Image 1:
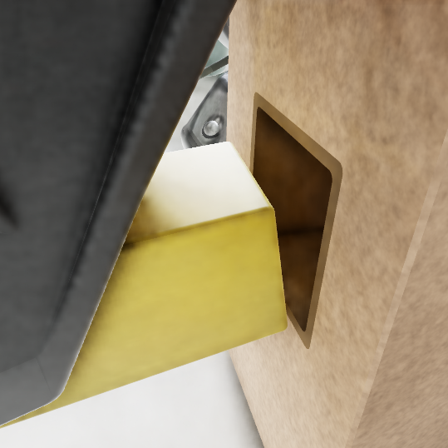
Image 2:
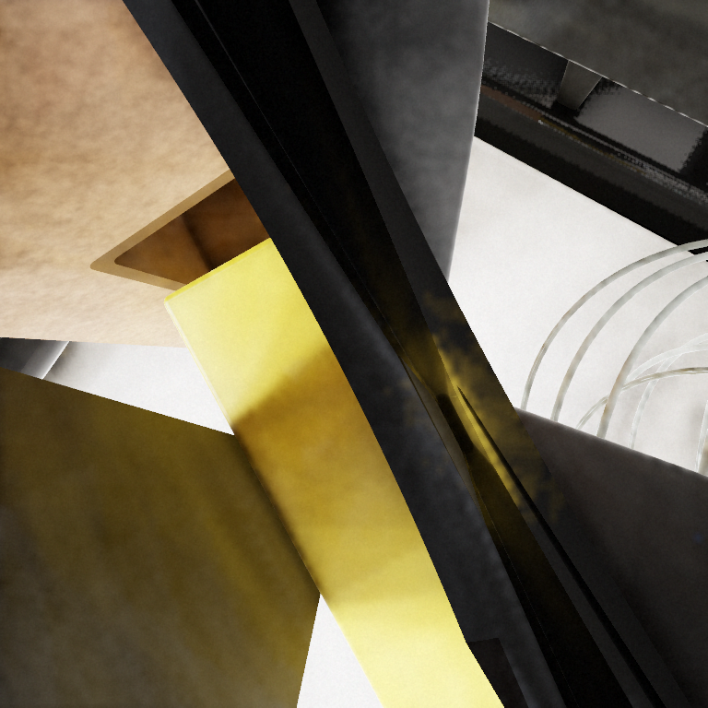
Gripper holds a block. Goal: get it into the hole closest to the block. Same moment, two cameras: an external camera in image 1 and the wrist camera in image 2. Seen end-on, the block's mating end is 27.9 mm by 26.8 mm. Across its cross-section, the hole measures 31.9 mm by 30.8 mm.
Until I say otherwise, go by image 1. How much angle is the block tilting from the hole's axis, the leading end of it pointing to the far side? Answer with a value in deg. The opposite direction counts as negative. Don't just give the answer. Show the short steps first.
If it were straight, the block would be seen about 72° from end-on
It's seen about 81° from end-on
Its rear end leans 81 - 72 = 9° to the far side, so its leading end points to the near side
Final answer: -9
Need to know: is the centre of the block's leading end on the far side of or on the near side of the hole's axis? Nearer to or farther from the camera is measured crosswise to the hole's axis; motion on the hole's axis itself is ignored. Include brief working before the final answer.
Image 1: leading end at (260, 232), hole at (280, 214)
Image 2: leading end at (267, 258), hole at (256, 231)
Let g be the gap along the axis, d the offset away from image 1's camera, and s the offset downward in image 1
s ≈ 2.8 mm
In image 1 it looks 4.1 mm out along the axis: 0.93 g + 0.36 d - 0.01 s = 4.1
In image 2 it looks -0.4 mm across the axis (right is positive): -0.68 d + 0.73 s = -0.4
Solving: g = 3.0 mm, d = 3.6 mm
Final answer: Far side
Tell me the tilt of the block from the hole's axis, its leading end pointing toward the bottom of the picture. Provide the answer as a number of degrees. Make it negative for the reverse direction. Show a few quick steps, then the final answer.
Leading end at (260, 232)
20 mm back along its center line: (149, 260)
If it were straight, that would be at (146, 246)
The difference has a component of 15.5 px toward the bottom of the picture
At about 5.85 px/mm, that's 15.5 / 5.85 = 2.6 mm
Its rear end leans asin(2.6 / 20) = 7° that way, so its leading end points toward the top of the picture
Final answer: -7
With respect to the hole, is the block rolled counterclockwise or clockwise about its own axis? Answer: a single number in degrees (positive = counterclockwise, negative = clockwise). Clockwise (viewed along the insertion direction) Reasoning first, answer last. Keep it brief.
Across its leading end, its midline runs from (250, 167) to (267, 284)
Matched to the hole, that would run from (250, 168) to (267, 283)
So it's rolled about 0°
Final answer: 0
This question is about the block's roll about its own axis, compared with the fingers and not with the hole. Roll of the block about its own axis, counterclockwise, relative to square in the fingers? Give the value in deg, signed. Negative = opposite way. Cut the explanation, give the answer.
0
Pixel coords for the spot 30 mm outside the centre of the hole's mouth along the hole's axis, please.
(95, 234)
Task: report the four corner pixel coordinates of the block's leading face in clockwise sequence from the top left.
(231, 138), (276, 207), (290, 331), (250, 247)
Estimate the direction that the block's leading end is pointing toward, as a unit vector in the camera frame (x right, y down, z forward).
[0.92, -0.26, 0.30]
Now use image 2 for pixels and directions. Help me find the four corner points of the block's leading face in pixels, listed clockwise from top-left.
(157, 298), (323, 204), (351, 227), (229, 293)
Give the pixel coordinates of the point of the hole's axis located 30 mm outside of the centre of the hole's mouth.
(342, 398)
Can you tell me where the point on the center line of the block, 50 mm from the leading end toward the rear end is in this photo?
(399, 514)
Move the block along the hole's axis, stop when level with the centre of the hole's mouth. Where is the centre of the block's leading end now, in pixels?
(259, 242)
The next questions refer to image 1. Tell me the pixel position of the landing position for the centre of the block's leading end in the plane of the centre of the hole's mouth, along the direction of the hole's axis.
(275, 230)
